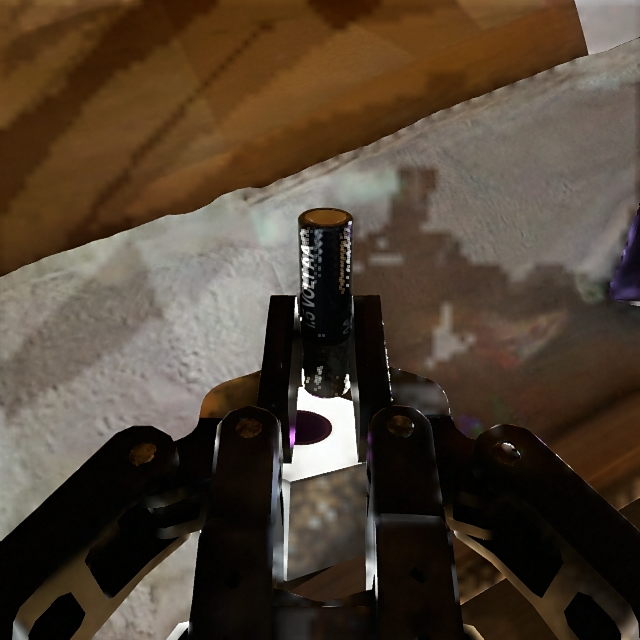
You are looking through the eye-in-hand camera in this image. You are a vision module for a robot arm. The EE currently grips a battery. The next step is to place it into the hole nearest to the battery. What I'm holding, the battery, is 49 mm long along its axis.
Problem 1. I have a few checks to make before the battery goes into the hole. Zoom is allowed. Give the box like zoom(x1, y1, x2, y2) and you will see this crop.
zoom(160, 230, 510, 580)
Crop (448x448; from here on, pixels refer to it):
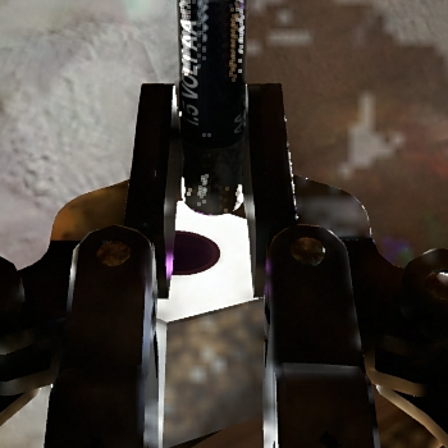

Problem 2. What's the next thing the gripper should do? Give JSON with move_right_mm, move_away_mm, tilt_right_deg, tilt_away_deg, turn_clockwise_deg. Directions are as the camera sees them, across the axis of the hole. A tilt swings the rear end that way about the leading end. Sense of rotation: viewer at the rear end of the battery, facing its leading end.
{"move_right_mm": -6.8, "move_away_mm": -1.6, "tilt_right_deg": 1, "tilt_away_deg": 11, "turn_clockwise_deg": 0}

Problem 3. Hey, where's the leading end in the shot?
(212, 201)

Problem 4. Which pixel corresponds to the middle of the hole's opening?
(178, 251)

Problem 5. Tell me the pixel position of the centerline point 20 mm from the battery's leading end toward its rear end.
(215, 121)

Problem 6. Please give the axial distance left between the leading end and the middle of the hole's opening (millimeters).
12
